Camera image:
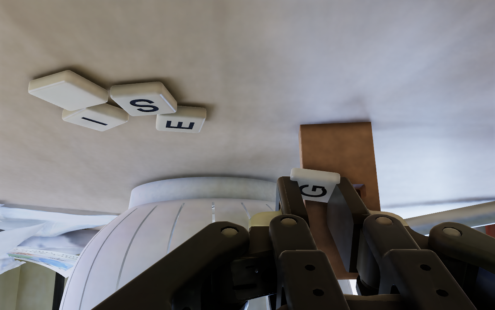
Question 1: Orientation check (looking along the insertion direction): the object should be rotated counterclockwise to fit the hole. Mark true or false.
True
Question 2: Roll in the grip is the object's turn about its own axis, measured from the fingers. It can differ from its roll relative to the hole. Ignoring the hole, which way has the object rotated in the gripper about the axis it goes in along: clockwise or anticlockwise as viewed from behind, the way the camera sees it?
clockwise
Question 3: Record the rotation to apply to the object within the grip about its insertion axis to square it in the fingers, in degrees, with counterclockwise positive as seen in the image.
+9°
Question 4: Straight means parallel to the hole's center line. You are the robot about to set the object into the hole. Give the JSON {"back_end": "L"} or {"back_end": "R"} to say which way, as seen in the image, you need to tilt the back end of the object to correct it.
{"back_end": "L"}
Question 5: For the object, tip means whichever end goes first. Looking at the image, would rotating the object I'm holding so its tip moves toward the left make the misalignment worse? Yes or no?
Yes
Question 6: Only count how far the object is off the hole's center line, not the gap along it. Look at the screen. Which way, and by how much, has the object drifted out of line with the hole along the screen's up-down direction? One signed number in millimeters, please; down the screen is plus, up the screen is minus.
+2 mm
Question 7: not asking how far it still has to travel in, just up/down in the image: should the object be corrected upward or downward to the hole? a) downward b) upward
b
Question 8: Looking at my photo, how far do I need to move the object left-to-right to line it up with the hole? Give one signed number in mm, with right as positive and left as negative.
+14 mm
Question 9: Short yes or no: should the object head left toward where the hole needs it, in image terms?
No
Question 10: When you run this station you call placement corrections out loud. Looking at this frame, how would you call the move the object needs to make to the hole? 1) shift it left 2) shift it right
2
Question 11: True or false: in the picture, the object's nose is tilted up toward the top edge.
False
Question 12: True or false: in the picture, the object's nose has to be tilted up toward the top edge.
True
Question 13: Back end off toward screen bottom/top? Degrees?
Toward screen top, 15°
